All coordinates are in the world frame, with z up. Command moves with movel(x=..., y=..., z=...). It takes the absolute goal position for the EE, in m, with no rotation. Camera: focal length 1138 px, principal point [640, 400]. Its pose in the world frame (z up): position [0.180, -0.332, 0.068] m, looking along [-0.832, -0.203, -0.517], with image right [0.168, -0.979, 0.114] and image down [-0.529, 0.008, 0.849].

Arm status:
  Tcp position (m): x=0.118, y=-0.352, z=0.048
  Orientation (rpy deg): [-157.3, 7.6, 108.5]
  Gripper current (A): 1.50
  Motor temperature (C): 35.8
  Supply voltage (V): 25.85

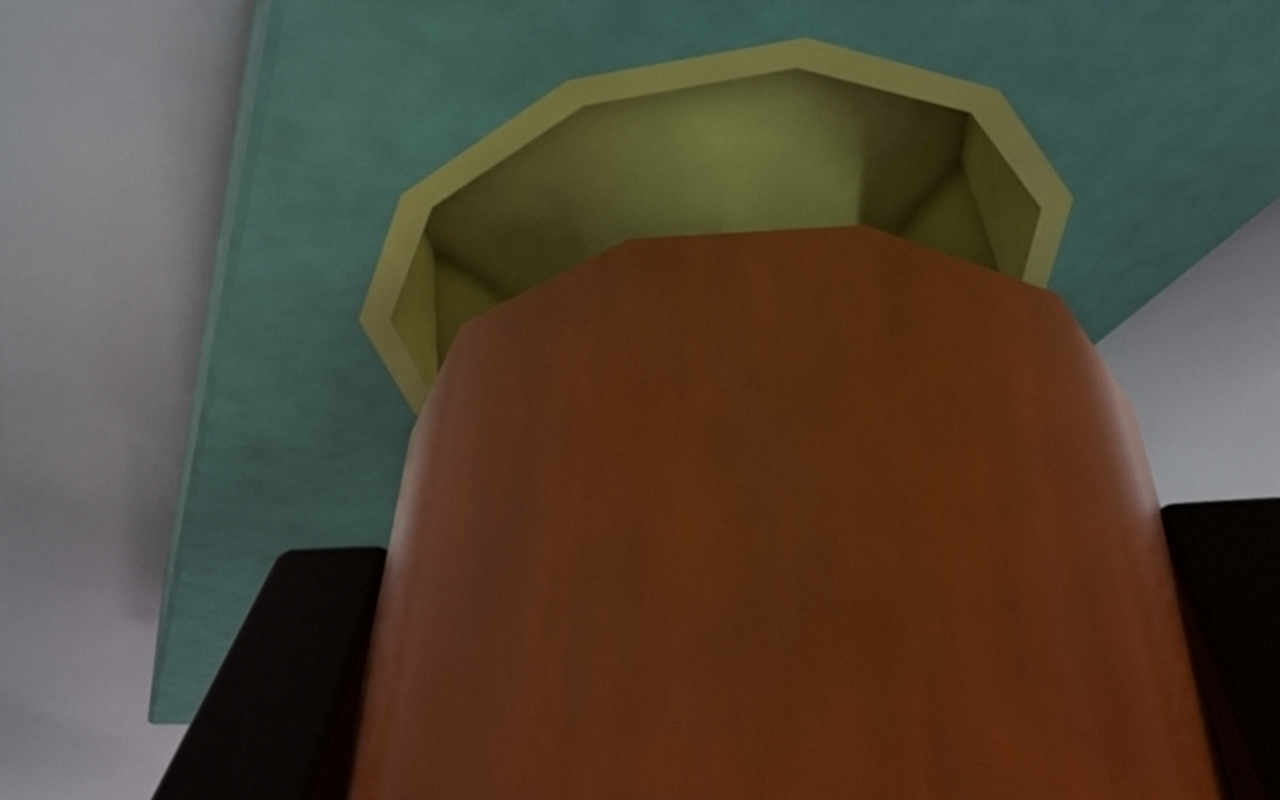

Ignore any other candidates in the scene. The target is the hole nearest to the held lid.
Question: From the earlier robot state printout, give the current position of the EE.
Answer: x=0.118, y=-0.352, z=0.048

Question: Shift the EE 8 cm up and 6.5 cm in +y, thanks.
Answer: movel(x=0.118, y=-0.287, z=0.128)
